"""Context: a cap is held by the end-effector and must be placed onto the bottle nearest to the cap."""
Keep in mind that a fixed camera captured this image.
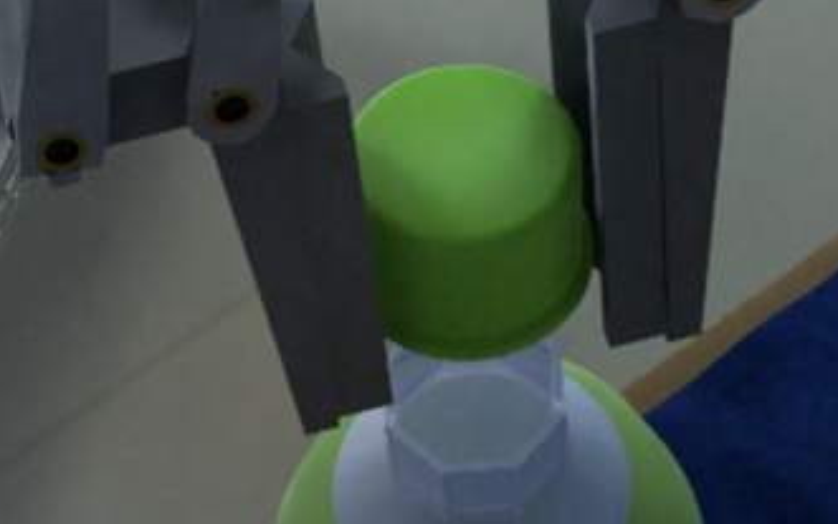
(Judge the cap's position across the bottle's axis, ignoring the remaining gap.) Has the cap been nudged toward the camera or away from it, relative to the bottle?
Away from it
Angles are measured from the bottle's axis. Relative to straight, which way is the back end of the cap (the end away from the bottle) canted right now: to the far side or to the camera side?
Far side
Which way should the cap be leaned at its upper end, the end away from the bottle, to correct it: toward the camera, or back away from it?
Toward the camera
